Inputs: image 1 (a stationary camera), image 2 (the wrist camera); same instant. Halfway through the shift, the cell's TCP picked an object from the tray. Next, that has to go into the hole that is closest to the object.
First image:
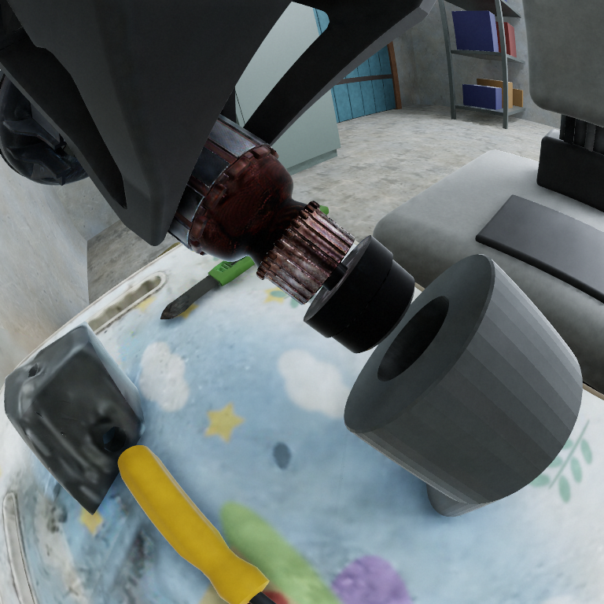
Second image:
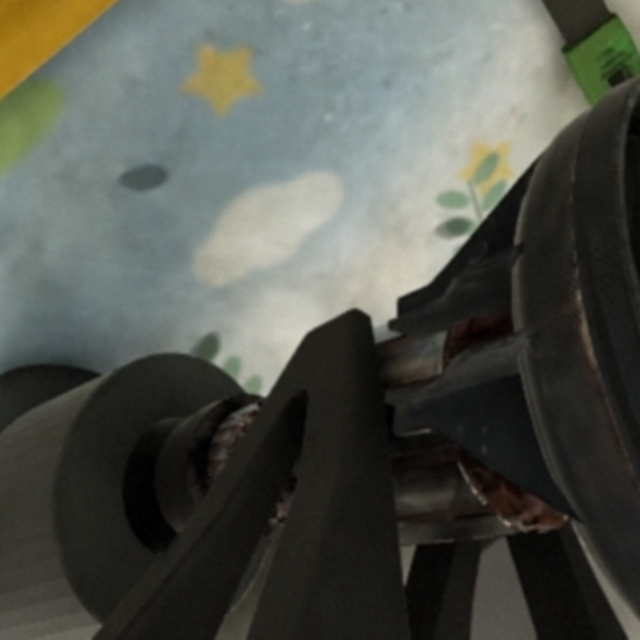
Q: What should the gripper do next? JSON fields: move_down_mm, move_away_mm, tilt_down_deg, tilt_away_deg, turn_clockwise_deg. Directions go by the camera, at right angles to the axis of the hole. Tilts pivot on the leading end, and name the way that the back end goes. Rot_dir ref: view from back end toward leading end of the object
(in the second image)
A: {"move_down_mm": 0.3, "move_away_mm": 0.0, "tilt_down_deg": -3, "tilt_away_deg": 9, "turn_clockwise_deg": 0}
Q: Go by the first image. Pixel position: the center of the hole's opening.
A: [411, 337]
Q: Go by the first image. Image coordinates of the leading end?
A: [384, 316]
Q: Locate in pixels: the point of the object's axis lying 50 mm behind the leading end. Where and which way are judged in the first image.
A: [237, 203]
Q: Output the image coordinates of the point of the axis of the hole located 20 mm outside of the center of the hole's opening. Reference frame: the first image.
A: [357, 292]
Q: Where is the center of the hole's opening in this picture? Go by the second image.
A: [180, 484]
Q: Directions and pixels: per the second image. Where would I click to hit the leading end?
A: [207, 474]
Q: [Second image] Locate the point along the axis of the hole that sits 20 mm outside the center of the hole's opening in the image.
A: [235, 465]
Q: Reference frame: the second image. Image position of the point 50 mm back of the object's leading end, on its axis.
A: [343, 442]
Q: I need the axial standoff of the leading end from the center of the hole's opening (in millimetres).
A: 10.1 mm
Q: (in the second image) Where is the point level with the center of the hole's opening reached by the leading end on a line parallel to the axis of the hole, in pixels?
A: [179, 483]
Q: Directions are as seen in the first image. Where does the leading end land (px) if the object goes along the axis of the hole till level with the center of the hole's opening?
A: [411, 338]
